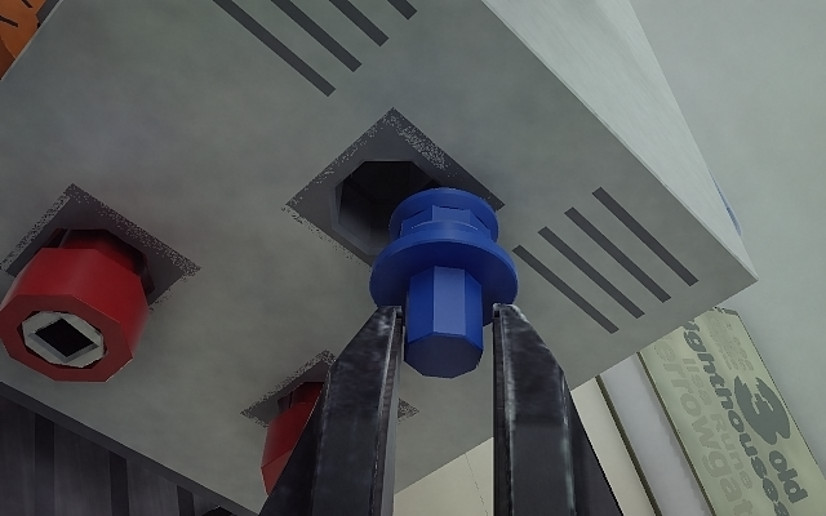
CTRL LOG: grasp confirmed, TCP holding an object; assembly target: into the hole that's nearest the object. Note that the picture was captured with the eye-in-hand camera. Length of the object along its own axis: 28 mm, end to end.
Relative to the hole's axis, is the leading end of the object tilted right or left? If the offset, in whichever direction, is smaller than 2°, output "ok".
ok
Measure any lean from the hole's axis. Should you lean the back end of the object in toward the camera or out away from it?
toward
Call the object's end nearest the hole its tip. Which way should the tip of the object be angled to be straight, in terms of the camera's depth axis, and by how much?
Away from the camera, 8.3°
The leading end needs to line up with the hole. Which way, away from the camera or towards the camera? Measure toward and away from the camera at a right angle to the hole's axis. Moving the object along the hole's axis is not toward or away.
away
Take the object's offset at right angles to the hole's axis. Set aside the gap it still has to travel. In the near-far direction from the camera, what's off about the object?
It's too near the camera.
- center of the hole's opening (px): (389, 207)
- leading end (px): (443, 219)
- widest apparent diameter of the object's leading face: 102 px
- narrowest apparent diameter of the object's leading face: 72 px
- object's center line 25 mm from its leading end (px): (443, 340)
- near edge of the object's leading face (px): (445, 181)
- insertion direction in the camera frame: [0.01, -0.64, 0.77]
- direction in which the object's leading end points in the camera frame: [0.03, -0.74, 0.67]
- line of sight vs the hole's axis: 36.5°
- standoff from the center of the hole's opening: 6.1 mm
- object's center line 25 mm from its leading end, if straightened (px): (446, 324)
